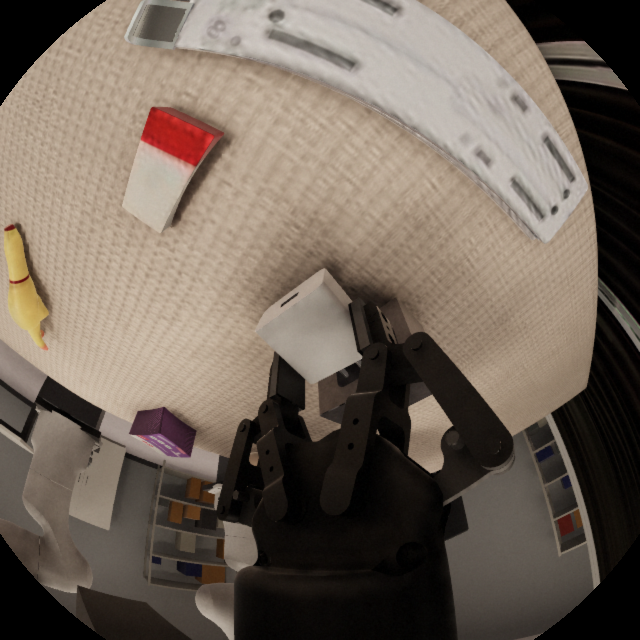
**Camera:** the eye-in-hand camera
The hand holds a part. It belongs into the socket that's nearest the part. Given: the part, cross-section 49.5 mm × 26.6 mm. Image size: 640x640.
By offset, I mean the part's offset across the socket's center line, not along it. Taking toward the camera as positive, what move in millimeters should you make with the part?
-4.4 mm

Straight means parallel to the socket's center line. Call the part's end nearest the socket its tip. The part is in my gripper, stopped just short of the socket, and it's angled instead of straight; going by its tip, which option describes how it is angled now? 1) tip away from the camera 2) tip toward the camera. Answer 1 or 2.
2

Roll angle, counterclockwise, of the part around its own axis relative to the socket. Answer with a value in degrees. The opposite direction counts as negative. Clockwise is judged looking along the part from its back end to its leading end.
2

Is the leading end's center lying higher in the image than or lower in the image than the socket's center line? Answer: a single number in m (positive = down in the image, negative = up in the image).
0.0120

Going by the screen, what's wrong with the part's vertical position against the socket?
It's low

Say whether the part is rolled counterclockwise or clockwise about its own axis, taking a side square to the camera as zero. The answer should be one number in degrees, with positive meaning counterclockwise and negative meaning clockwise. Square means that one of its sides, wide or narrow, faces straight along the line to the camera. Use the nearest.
-27

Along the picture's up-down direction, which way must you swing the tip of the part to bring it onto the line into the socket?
Upward

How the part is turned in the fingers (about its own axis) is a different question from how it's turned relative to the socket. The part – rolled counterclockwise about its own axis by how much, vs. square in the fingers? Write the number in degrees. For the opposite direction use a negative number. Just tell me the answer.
0

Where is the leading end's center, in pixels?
x=355, y=372

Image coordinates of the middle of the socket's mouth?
x=364, y=356

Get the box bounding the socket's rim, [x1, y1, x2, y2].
[334, 321, 401, 389]

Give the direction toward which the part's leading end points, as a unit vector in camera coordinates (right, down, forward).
[0.62, 0.69, 0.36]

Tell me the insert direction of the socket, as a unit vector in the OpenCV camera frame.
[0.69, 0.51, 0.51]

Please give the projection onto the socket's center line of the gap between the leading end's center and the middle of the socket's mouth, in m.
0.0029

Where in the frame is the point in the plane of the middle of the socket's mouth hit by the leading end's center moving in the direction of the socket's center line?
x=358, y=373
